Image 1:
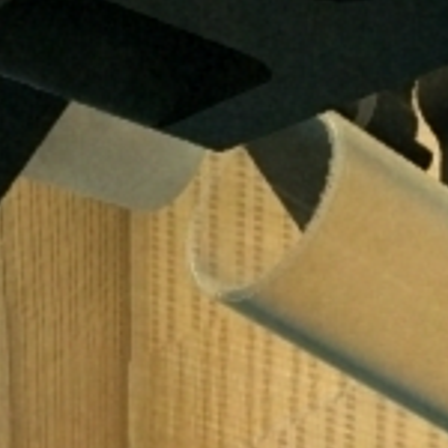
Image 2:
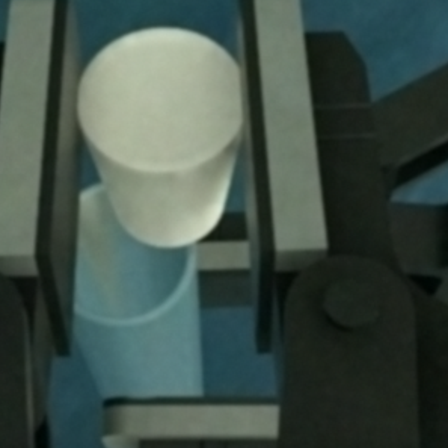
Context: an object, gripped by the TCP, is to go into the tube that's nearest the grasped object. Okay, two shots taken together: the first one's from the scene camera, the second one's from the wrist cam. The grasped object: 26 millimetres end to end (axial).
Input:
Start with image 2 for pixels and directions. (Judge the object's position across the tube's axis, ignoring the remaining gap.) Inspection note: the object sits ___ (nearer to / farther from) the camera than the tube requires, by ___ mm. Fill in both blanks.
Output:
Farther from, 4.4 mm

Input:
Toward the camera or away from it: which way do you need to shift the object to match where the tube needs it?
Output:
Toward

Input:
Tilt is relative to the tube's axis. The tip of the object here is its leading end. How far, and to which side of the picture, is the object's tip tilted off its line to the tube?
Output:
2° to the left

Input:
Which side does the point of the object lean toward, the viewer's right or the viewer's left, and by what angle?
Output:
The viewer's left, 2°

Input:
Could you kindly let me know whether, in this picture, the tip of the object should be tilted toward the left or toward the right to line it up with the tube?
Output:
The tip should be tilted toward the right.

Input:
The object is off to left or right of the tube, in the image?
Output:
Right

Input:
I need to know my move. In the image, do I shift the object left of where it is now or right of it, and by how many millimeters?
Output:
Left of it, 7.7 mm

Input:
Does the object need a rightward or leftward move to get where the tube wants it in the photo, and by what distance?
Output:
Leftward, 7.7 mm

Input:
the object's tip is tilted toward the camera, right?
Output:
yes

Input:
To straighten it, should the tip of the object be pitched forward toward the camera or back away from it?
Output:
The tip should be pitched back away from the camera.

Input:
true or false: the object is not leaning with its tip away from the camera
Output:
true
